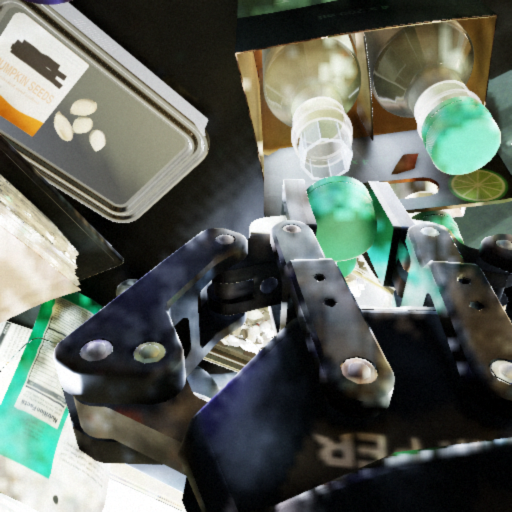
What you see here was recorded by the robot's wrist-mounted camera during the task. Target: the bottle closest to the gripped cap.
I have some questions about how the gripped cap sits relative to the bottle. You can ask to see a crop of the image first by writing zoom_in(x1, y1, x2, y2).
zoom_in(260, 100, 420, 260)
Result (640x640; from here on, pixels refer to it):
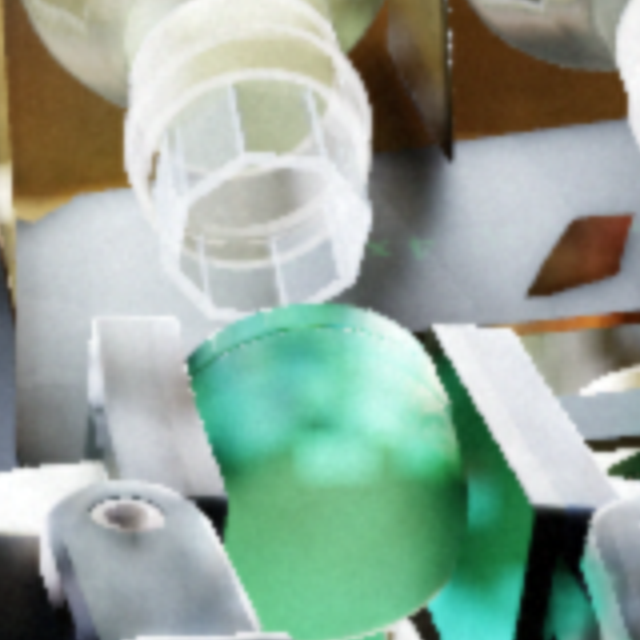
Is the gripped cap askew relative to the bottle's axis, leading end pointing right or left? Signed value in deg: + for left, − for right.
0
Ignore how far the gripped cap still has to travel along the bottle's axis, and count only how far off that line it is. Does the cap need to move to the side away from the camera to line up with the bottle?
No
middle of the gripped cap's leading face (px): (298, 414)
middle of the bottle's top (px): (266, 242)
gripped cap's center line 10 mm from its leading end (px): (312, 488)
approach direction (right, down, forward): [0.00, -0.71, 0.70]
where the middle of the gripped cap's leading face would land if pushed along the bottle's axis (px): (269, 261)
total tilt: 1°
